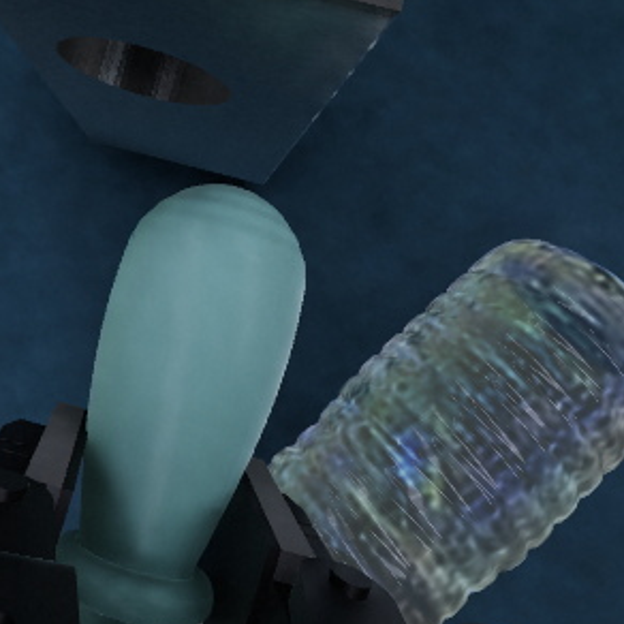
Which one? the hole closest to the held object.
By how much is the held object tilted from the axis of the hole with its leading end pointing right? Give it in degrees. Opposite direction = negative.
+1
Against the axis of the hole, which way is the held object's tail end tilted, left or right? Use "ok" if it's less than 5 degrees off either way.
ok
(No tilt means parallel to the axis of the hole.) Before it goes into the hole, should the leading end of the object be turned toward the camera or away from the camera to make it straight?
toward
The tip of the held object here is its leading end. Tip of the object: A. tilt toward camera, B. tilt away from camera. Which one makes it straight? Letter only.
A
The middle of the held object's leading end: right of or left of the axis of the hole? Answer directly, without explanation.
Right
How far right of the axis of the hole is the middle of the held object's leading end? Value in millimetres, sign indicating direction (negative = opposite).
+22.0
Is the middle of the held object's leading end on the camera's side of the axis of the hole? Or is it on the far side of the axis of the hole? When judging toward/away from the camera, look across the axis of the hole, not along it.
Camera's side
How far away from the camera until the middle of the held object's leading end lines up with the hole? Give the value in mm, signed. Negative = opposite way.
+2.3
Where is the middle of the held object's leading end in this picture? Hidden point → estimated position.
(236, 189)
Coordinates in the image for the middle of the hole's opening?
(143, 74)
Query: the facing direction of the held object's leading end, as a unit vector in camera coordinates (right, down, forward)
[0.26, -0.93, 0.24]
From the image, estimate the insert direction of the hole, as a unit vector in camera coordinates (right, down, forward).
[0.25, -0.96, 0.10]
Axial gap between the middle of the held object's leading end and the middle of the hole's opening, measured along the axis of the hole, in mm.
16.9 mm
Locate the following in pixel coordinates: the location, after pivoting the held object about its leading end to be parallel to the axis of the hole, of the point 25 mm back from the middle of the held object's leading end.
(202, 323)
